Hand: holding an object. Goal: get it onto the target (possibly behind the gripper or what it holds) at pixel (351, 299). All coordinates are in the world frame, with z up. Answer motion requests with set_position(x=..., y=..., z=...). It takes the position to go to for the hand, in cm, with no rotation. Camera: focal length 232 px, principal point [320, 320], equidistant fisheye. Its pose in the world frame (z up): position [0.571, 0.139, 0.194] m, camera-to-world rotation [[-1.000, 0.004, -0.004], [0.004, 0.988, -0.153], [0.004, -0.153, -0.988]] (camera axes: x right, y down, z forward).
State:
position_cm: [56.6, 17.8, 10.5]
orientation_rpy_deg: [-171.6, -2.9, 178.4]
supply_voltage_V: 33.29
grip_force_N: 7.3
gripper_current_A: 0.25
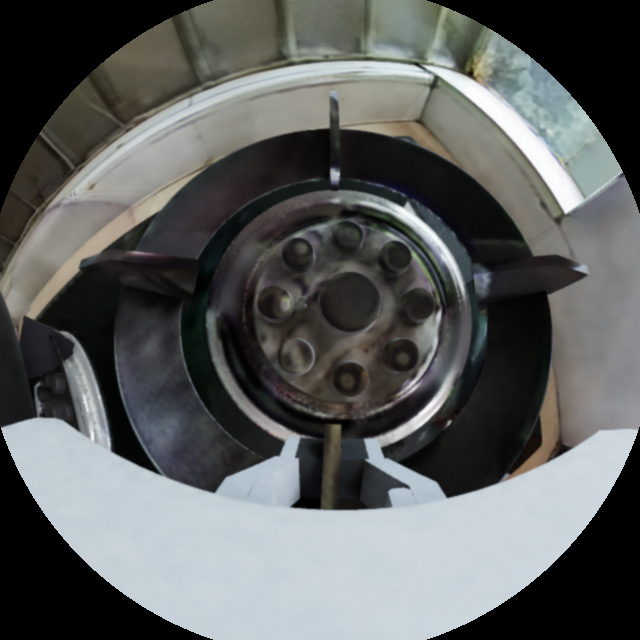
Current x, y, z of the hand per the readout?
[56.6, 17.8, 10.5]

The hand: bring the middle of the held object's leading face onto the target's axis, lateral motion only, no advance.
set_position(x=55.4, y=16.9, z=10.5)

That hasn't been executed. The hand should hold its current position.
set_position(x=56.6, y=17.8, z=10.5)
